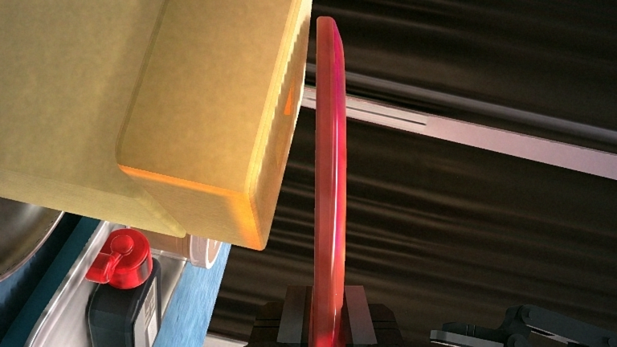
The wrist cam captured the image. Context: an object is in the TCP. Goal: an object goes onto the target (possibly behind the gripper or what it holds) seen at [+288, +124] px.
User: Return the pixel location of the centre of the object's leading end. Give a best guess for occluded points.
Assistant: (315, 187)
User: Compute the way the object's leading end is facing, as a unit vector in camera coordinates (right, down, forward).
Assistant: [-1.00, -0.01, 0.01]
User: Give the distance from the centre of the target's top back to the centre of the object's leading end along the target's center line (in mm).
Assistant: 12.0
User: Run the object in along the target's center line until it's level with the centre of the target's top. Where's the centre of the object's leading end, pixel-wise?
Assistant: (275, 179)
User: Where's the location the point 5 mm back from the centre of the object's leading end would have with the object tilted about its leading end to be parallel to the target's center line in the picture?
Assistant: (331, 190)
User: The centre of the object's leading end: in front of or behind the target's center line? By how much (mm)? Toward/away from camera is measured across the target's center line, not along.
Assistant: Unclear from this view: probably between 16.0 mm in front and 1.0 mm behind. A closer look or another angle would help.
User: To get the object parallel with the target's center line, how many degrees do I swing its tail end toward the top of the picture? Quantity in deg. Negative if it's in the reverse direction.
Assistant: -11
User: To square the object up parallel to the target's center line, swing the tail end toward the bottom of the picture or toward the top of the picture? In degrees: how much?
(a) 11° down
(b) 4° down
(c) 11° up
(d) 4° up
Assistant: a
